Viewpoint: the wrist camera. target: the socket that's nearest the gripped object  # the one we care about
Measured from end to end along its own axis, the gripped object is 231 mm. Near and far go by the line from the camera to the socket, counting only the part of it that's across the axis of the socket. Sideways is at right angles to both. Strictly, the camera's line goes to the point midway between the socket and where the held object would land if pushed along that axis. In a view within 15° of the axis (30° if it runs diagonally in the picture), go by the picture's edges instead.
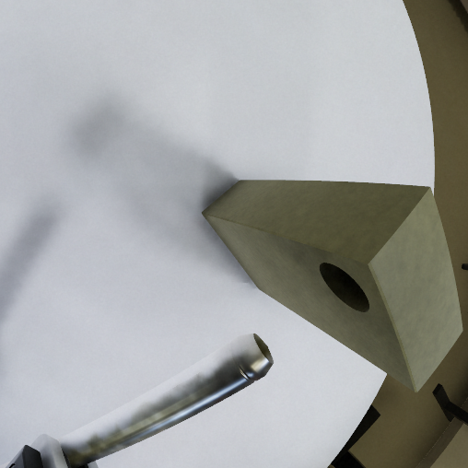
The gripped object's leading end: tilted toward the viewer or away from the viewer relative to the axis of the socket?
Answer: Toward
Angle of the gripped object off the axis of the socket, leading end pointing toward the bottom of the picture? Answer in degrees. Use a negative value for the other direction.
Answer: 8
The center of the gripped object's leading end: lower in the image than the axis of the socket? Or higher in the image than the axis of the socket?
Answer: Higher
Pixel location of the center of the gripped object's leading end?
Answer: [267, 345]
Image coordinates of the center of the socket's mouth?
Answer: [343, 287]
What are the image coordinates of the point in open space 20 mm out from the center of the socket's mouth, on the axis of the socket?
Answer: [281, 349]
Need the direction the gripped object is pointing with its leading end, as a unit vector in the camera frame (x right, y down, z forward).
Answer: [0.77, -0.61, -0.18]
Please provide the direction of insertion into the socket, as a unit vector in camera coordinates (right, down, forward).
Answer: [0.75, -0.65, 0.07]
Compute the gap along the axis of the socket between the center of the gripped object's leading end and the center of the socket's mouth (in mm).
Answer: 21.7
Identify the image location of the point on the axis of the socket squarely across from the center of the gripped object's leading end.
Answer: [276, 355]
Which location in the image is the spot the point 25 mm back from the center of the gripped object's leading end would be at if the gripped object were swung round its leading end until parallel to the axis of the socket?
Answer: [180, 418]
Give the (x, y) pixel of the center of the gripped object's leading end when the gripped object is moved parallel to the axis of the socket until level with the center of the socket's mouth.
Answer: [335, 278]
